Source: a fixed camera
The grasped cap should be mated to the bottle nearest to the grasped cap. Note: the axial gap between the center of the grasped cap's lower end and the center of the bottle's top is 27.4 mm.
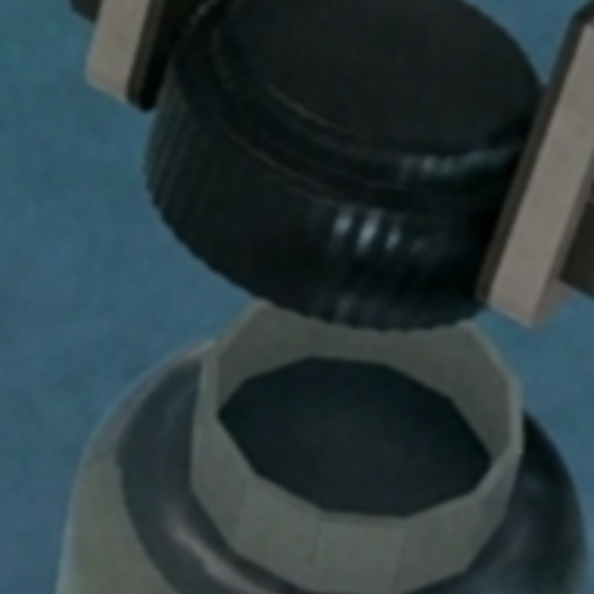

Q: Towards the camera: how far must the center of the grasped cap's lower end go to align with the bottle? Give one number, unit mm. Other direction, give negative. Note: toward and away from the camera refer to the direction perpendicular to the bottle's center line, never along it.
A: 1

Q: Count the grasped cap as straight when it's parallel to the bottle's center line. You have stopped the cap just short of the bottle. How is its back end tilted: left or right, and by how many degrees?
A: Right, 4.2°

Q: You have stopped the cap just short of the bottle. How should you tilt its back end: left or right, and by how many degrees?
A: Left, 4.2°
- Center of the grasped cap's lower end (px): (336, 206)
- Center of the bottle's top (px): (363, 398)
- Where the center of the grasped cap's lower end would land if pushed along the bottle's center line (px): (300, 376)

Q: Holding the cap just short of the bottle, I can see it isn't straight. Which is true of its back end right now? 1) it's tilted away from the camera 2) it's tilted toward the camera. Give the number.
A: 1

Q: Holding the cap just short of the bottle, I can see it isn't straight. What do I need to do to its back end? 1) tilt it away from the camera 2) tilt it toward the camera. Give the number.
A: 2
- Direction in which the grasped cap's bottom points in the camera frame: [-0.27, 0.79, 0.55]
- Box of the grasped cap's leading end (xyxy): [140, 86, 529, 335]
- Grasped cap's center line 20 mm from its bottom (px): (384, 52)
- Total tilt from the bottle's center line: 12.0°
